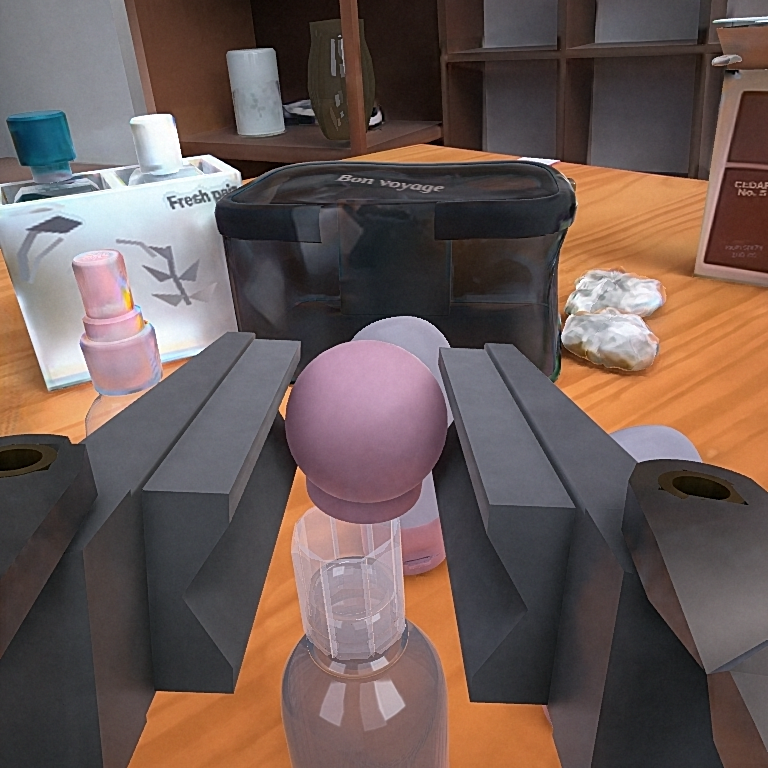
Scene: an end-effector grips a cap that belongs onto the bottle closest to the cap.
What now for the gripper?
Tilt the cap's top 6° left and 5° farther from the camera, pivoting on its bottom. Move the cap 4 mm left and 5 mm closer to the camera. Then slide it straight on.

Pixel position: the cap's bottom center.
[364, 483]

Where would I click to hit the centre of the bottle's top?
[345, 527]

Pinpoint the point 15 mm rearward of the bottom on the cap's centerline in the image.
[367, 410]

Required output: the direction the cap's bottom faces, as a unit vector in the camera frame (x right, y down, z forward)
[-0.05, 0.84, 0.54]

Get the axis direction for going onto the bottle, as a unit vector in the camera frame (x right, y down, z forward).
[0.06, 0.88, 0.47]

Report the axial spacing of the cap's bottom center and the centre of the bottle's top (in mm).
5

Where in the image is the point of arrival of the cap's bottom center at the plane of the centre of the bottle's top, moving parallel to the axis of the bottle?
[366, 507]

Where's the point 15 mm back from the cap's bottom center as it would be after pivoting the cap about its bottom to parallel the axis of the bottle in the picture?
[356, 406]
